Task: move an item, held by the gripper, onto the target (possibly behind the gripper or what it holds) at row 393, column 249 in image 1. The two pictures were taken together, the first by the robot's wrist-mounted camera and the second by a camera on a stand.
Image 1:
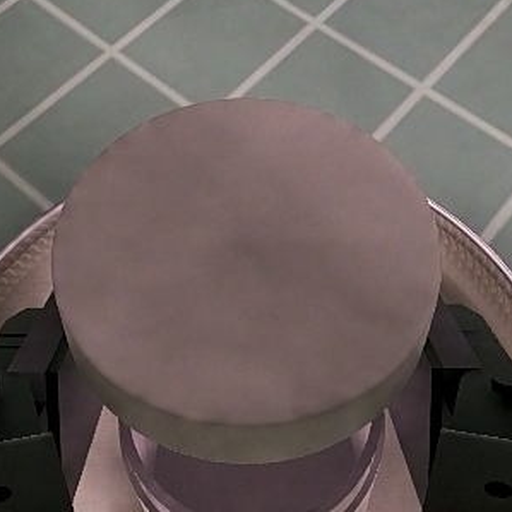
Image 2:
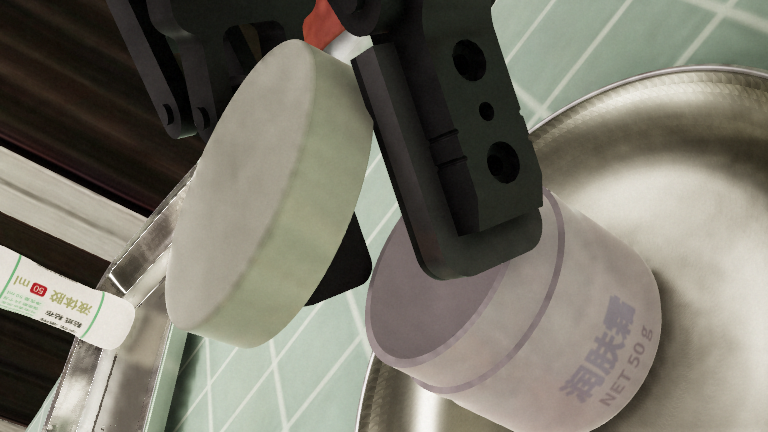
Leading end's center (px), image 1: (246, 282)
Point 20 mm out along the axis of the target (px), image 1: (247, 346)
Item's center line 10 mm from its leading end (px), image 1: (246, 242)
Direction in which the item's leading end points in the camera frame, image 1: [0.01, 0.69, 0.73]
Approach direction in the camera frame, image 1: [0.03, 0.61, 0.79]
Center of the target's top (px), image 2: (434, 258)
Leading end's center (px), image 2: (289, 203)
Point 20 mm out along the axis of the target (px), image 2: (354, 213)
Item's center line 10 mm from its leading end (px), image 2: (238, 182)
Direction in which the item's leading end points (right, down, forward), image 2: [0.81, 0.35, 0.46]
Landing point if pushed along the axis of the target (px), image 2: (428, 279)
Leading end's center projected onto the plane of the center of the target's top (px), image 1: (249, 368)
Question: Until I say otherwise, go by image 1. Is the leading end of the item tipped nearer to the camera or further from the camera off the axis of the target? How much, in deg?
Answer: Nearer, 6 degrees
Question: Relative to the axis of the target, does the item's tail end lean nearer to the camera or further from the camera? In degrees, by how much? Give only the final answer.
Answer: Further, 6 degrees
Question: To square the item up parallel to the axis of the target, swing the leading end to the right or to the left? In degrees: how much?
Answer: Right, 1 degree
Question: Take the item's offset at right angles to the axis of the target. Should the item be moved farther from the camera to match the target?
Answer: No
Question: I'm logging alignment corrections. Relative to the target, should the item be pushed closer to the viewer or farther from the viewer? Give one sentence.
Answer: It should be pushed closer to the viewer.
